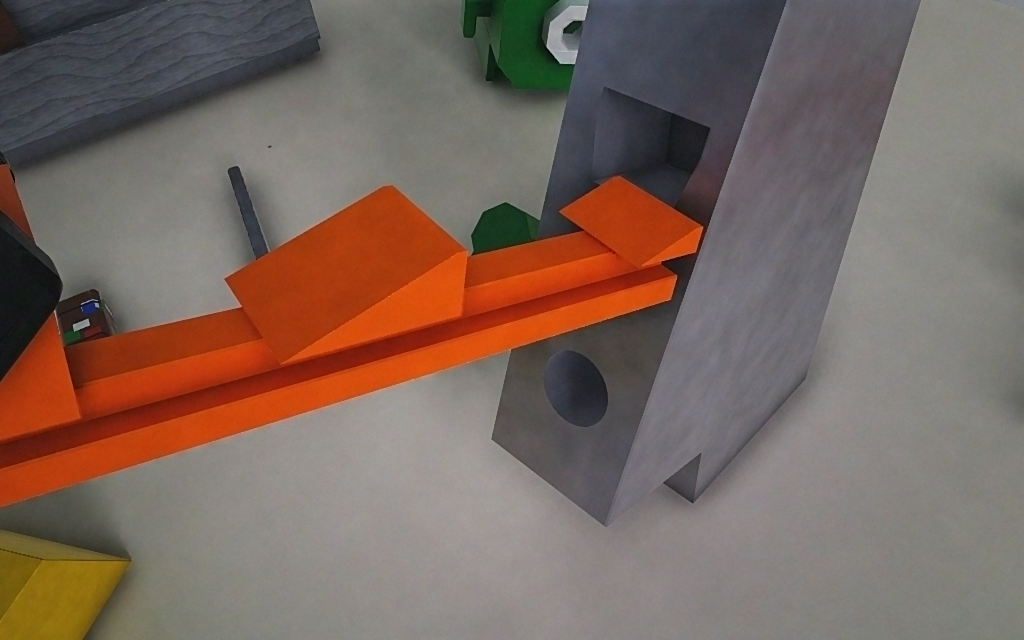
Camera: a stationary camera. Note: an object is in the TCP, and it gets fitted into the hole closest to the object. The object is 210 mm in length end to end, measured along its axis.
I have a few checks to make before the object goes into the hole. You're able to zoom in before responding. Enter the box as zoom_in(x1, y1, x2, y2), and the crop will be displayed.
zoom_in(250, 0, 870, 620)
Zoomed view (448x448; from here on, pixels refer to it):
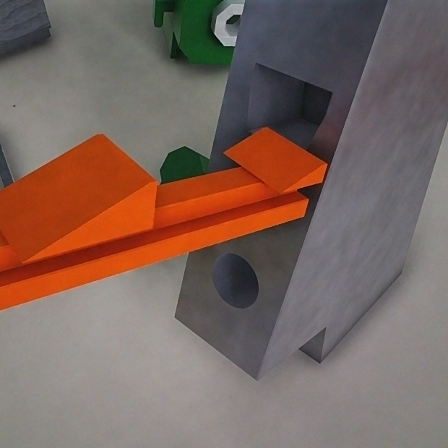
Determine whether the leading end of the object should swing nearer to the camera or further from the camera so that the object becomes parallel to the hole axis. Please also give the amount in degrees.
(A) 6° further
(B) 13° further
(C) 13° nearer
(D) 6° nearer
B
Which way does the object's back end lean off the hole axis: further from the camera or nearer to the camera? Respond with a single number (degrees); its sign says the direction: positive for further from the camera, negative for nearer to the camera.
13
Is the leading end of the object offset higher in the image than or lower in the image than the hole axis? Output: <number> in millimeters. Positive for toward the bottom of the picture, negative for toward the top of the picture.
14
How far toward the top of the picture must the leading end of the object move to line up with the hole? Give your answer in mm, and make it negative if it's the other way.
14
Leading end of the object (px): (288, 173)
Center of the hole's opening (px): (282, 111)
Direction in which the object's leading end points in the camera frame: [0.82, -0.23, 0.53]
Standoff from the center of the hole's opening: 4 mm
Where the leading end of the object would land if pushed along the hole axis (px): (298, 170)
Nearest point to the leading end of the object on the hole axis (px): (272, 113)
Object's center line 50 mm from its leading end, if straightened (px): (131, 230)
